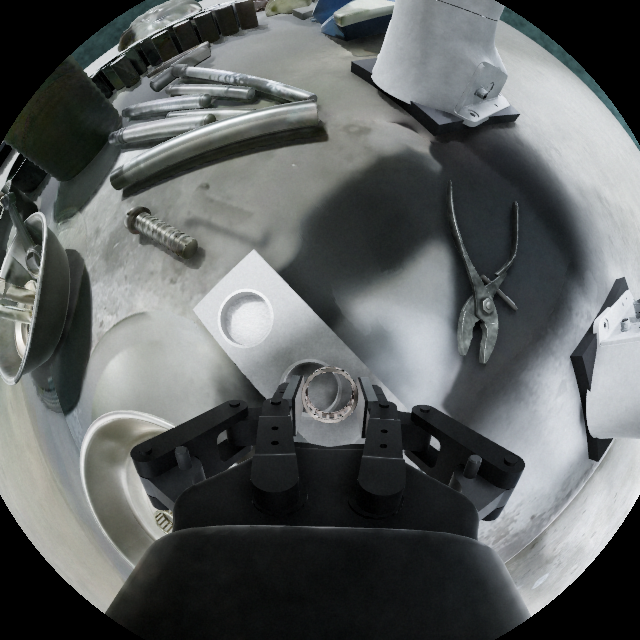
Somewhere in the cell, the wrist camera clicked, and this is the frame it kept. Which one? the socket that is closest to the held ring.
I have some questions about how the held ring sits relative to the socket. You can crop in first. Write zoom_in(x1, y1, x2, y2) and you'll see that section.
zoom_in(260, 320, 420, 480)
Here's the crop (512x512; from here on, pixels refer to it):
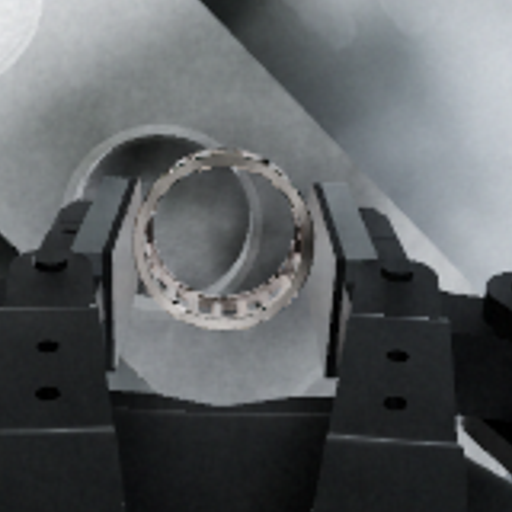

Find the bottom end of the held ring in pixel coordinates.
[223, 228]

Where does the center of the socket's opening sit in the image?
[160, 224]

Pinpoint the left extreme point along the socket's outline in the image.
[70, 222]

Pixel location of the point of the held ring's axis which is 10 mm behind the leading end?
[223, 236]

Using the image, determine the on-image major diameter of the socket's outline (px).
181

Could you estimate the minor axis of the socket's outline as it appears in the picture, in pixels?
175

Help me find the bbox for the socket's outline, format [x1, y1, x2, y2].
[70, 134, 251, 311]

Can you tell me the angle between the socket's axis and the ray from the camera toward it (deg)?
10

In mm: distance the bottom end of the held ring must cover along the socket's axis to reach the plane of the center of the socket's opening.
Can't tell exactly when looking along the axis: about 0 to 9 mm. A side view would help.

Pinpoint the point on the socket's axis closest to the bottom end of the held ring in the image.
[159, 227]

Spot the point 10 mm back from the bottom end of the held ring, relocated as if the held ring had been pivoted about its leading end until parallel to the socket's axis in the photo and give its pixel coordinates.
[223, 237]

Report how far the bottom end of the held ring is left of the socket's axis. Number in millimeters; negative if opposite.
-13.2
